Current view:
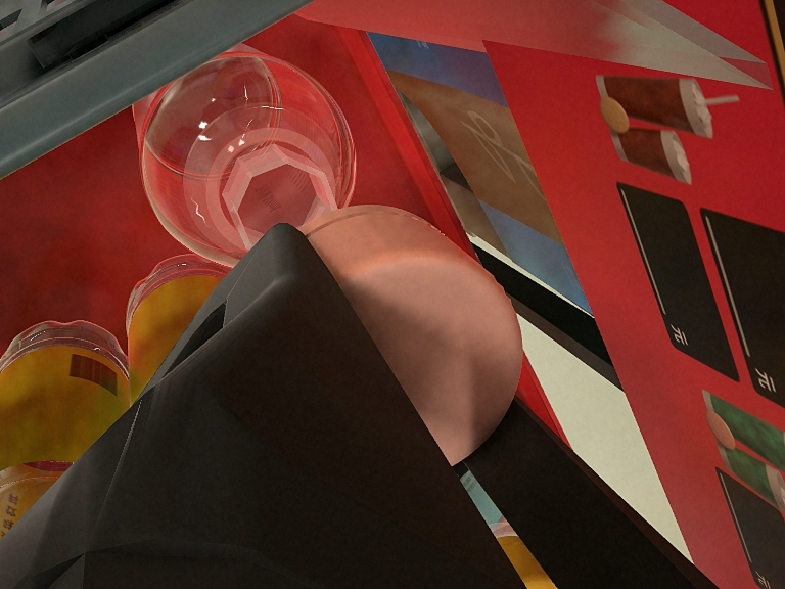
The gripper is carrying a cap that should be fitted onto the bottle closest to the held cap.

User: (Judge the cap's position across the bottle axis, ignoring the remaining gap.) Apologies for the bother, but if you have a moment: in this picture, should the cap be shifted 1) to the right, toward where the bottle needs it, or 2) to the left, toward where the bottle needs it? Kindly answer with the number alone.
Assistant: 1
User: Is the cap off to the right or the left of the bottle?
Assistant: It's off to the left.
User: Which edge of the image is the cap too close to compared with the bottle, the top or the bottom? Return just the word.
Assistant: top
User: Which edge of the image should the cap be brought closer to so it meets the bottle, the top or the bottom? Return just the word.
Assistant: bottom
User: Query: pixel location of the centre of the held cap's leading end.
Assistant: (363, 313)
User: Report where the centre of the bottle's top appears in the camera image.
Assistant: (285, 211)
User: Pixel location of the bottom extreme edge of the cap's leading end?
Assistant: (365, 413)
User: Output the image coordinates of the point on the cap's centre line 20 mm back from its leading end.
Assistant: (408, 374)
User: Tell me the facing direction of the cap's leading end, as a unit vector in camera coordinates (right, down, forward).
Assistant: [-0.28, -0.32, 0.91]
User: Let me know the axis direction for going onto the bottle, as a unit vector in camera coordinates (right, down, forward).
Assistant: [-0.29, -0.32, 0.90]
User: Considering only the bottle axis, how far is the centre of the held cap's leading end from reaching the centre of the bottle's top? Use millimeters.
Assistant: 83.1 mm
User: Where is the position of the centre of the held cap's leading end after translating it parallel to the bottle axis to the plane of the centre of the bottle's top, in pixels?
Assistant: (266, 183)
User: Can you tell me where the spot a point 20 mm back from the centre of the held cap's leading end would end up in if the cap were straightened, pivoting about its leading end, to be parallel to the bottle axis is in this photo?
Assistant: (410, 374)
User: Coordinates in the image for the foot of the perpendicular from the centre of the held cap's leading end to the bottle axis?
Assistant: (393, 354)
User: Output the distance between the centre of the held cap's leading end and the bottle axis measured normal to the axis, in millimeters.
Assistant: 7.6 mm
